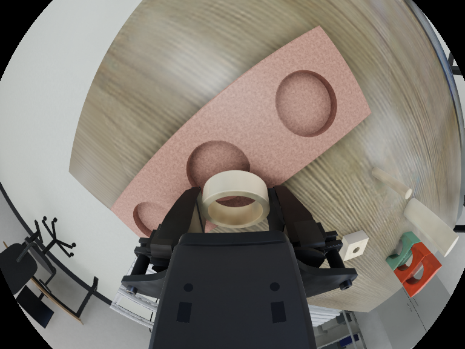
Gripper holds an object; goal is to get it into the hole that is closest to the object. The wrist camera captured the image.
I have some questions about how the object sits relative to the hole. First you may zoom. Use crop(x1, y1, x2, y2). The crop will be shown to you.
crop(140, 70, 330, 260)
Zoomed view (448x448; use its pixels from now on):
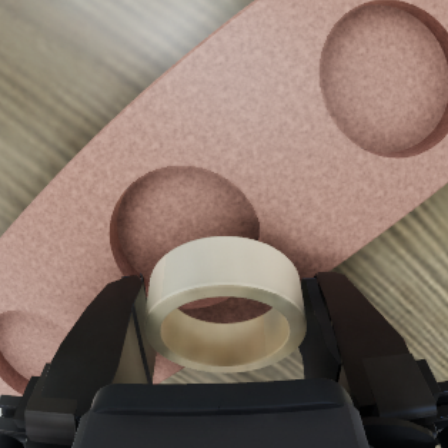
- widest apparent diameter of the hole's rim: 153 px
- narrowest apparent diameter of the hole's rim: 141 px
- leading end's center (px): [225, 289]
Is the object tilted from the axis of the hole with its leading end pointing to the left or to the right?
left
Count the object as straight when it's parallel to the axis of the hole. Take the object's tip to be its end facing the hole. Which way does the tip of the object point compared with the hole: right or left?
Left
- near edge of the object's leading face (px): [239, 234]
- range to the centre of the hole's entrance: 11.7 cm
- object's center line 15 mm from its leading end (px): [225, 336]
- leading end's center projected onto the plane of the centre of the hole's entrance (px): [225, 270]
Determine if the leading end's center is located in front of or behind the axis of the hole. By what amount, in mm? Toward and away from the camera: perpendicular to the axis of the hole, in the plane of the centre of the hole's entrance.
behind, 7 mm
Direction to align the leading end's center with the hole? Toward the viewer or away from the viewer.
toward
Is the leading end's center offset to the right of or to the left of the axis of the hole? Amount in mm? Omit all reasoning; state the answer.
right, 13 mm
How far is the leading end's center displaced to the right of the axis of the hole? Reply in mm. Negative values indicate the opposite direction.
13
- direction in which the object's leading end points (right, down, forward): [0.00, -0.71, 0.70]
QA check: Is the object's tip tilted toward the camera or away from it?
The tip is tilted 22° toward the camera.
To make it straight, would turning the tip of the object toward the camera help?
No
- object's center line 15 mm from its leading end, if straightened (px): [224, 319]
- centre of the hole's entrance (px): [184, 242]
